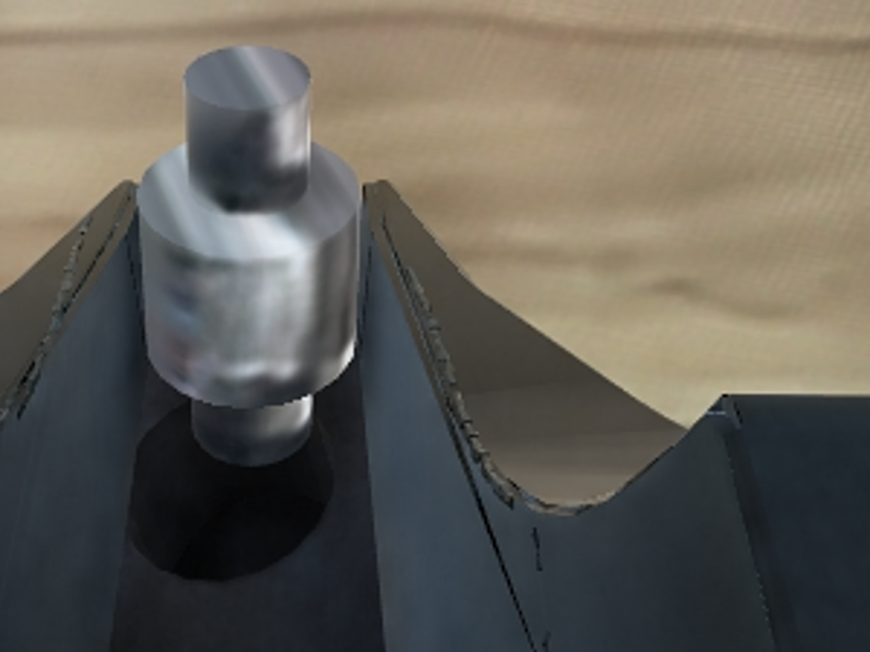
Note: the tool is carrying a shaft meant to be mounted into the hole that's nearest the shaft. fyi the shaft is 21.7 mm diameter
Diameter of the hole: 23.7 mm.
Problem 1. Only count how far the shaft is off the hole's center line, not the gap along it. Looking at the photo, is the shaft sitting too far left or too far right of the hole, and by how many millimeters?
Too far right, 4.6 mm
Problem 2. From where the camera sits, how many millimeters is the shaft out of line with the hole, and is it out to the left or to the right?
4.6 mm, to the right
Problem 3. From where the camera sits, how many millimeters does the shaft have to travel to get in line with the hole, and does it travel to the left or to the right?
4.6 mm, to the left
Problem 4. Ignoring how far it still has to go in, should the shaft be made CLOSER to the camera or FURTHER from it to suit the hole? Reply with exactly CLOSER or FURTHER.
CLOSER
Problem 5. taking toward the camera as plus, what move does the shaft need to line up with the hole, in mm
+2.3 mm
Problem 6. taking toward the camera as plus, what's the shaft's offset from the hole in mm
-2.3 mm
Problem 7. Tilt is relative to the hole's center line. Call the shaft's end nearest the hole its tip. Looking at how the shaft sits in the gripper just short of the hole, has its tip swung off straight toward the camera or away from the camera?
Its tip has swung 7° toward the camera.
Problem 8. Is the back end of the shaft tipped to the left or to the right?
right
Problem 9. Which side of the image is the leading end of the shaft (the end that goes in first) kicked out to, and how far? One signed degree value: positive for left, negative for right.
14°
